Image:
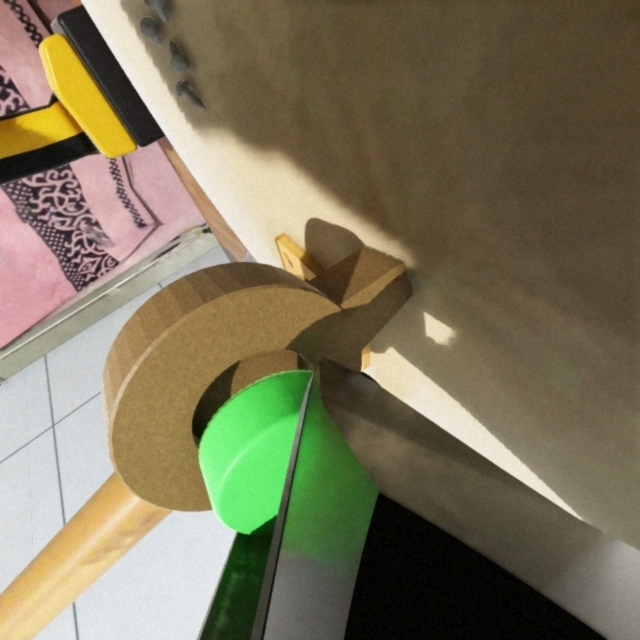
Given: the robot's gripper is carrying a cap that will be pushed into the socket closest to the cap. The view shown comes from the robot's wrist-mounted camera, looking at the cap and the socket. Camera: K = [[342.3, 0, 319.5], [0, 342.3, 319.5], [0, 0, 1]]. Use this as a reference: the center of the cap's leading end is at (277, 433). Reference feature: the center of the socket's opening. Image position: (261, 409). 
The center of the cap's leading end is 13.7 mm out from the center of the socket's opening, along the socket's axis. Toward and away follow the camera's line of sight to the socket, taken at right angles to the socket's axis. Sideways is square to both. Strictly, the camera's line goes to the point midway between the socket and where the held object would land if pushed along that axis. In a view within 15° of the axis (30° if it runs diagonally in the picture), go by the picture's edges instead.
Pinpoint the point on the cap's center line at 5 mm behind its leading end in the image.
(287, 450)

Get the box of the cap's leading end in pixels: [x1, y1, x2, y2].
[198, 369, 342, 490]

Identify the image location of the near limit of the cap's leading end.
(245, 386)

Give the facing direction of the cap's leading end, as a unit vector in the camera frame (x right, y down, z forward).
[-0.47, -0.46, 0.76]

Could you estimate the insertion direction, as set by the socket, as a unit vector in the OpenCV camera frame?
[-0.54, -0.41, 0.73]

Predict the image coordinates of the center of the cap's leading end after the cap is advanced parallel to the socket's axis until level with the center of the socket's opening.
(252, 397)

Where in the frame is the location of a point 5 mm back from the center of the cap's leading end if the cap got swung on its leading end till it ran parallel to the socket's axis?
(288, 449)

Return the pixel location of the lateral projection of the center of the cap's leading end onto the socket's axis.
(286, 445)

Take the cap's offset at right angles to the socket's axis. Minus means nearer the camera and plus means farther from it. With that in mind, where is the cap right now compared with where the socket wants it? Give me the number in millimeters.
-5 mm

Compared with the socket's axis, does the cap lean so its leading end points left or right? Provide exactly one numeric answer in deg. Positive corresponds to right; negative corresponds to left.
5

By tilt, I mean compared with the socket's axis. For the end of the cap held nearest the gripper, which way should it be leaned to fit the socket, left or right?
right
